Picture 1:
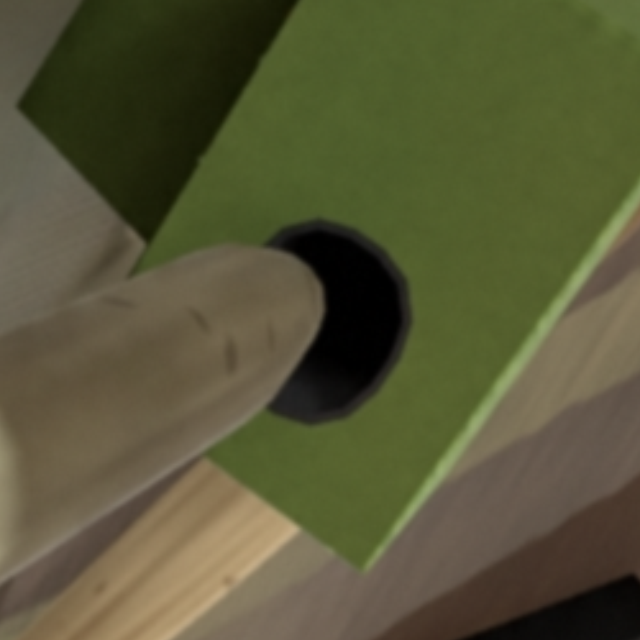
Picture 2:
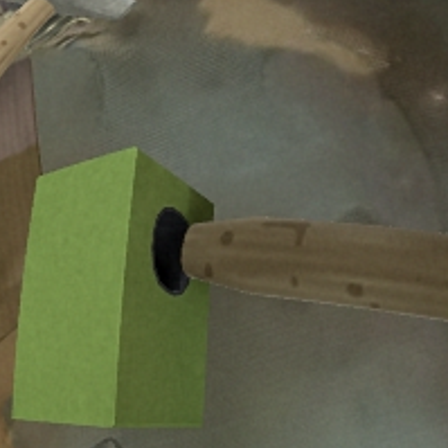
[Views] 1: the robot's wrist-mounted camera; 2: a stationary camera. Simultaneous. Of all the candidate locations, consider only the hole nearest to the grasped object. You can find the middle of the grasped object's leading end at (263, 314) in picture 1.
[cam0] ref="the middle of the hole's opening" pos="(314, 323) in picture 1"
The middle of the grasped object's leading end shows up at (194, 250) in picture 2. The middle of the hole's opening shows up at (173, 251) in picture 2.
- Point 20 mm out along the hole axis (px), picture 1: (257, 372)
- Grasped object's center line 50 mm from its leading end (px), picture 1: (134, 385)
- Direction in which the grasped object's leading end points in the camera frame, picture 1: [0.36, -0.11, 0.93]
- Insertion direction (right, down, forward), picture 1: [0.43, -0.24, 0.87]
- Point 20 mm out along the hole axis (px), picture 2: (238, 243)
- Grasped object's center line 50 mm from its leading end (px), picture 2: (367, 264)
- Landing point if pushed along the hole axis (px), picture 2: (183, 252)
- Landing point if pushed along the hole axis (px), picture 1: (273, 305)
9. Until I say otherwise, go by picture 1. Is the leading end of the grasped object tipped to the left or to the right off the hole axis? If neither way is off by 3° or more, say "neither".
Left
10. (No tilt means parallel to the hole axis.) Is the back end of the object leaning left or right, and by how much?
Right, 4°
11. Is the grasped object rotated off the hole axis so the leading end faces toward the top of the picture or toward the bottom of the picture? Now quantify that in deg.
Down, 8°
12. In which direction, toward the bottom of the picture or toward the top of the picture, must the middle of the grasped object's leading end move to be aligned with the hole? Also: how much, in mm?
Down, 1 mm
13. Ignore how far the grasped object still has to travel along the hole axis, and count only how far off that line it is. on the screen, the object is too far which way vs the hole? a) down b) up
b
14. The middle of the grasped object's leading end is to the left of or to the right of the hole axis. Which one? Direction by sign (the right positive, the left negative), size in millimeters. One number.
-5
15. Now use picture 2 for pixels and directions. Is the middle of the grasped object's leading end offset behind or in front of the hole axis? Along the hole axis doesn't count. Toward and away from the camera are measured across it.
Behind
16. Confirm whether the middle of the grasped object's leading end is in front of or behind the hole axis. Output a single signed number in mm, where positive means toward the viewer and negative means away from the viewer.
-5
